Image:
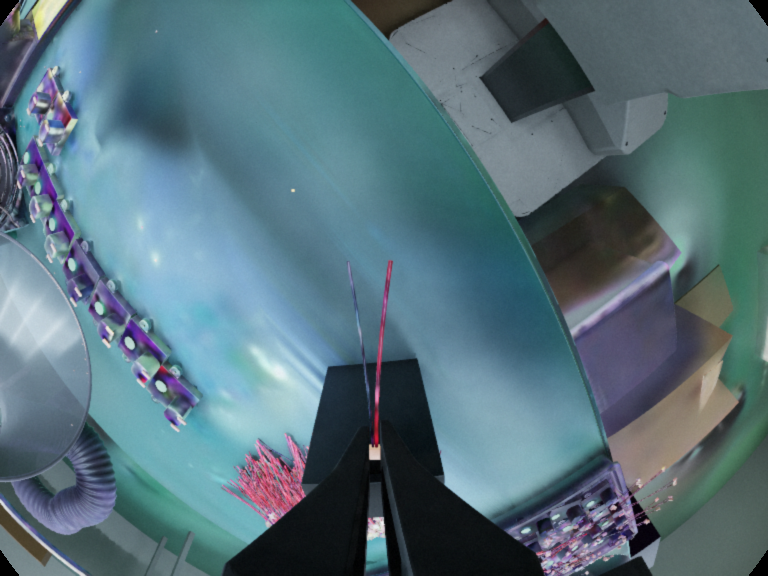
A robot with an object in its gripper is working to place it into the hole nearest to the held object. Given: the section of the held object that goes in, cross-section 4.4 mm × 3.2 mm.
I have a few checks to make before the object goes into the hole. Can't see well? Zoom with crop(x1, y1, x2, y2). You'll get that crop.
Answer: crop(320, 380, 430, 490)
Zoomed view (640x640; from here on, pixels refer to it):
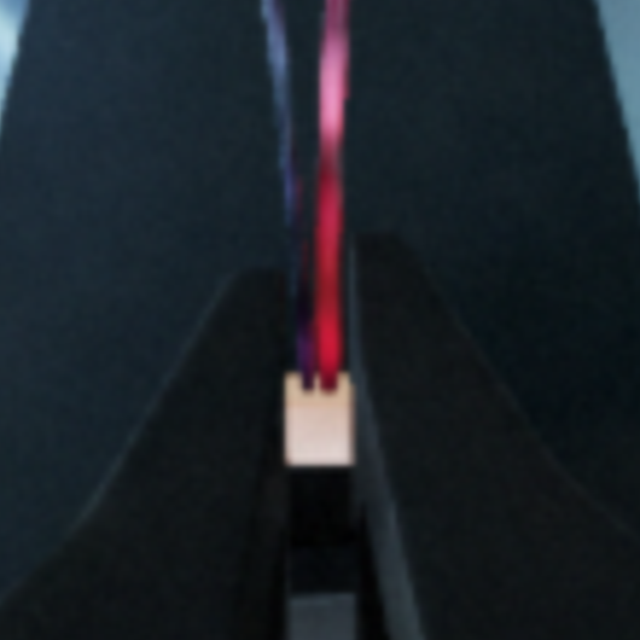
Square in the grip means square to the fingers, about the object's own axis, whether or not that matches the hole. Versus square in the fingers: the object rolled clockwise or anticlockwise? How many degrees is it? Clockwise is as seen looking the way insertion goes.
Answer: Unclear from this view: probably between 5° clockwise and 24° anticlockwise. I'd look again from closer, or from another side.
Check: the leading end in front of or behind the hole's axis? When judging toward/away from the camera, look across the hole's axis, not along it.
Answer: in front
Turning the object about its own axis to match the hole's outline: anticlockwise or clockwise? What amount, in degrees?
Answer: Unclear from this view: somewhere between 12° clockwise and 17° anticlockwise. A closer look or another angle would help.
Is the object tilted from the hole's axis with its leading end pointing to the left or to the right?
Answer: left
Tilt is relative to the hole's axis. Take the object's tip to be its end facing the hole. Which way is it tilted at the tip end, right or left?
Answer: left
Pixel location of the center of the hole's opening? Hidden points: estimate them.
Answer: (324,507)
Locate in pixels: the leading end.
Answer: (320,450)
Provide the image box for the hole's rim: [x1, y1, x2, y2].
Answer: [261, 464, 389, 551]
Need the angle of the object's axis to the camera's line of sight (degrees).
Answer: 43
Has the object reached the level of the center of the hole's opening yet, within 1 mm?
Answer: no
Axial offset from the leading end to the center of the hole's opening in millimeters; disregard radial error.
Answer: 8 mm
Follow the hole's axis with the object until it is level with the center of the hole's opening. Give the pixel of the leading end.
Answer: (334,525)
